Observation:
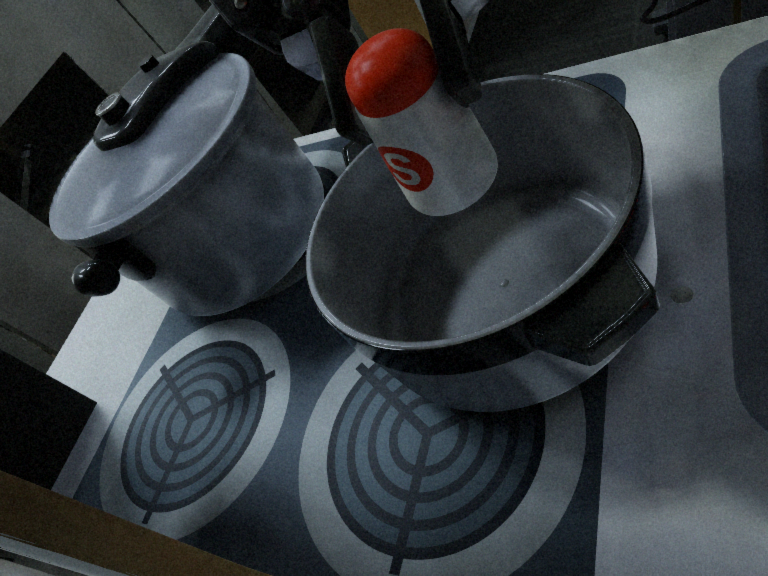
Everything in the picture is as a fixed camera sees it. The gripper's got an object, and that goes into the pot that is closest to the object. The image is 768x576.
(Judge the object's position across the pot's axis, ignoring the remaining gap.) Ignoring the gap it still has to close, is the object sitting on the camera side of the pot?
No
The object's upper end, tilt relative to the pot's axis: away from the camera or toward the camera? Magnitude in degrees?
4° toward
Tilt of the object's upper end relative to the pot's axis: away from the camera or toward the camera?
Toward
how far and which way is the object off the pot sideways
3 mm right
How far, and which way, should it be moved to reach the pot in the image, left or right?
3 mm left
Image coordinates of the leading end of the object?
(452, 179)
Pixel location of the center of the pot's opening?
(453, 195)
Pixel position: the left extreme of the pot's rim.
(313, 278)
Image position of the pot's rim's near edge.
(519, 311)
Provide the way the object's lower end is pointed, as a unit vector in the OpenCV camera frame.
[0.46, 0.51, 0.73]
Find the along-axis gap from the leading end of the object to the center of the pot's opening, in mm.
2
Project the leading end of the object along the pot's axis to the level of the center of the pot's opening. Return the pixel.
(455, 183)
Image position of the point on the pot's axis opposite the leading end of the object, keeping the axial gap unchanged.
(450, 190)
